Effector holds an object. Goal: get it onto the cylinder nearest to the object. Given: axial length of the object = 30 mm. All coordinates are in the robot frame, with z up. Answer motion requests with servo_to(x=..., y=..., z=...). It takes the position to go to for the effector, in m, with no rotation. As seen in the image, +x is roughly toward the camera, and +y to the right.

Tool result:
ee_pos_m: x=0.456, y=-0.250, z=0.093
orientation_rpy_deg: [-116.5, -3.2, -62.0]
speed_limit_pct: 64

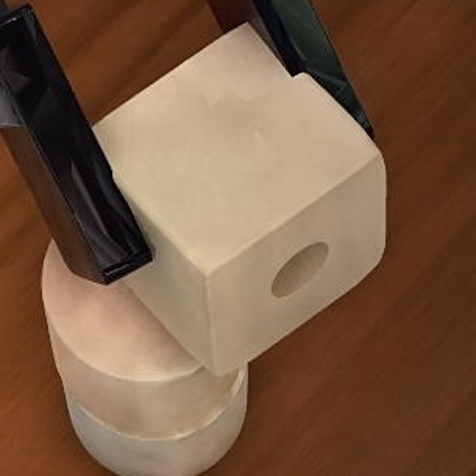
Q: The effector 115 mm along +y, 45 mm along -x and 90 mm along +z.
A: servo_to(x=0.411, y=-0.135, z=0.183)

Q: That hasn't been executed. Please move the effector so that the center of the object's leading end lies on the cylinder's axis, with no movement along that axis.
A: servo_to(x=0.457, y=-0.263, z=0.093)
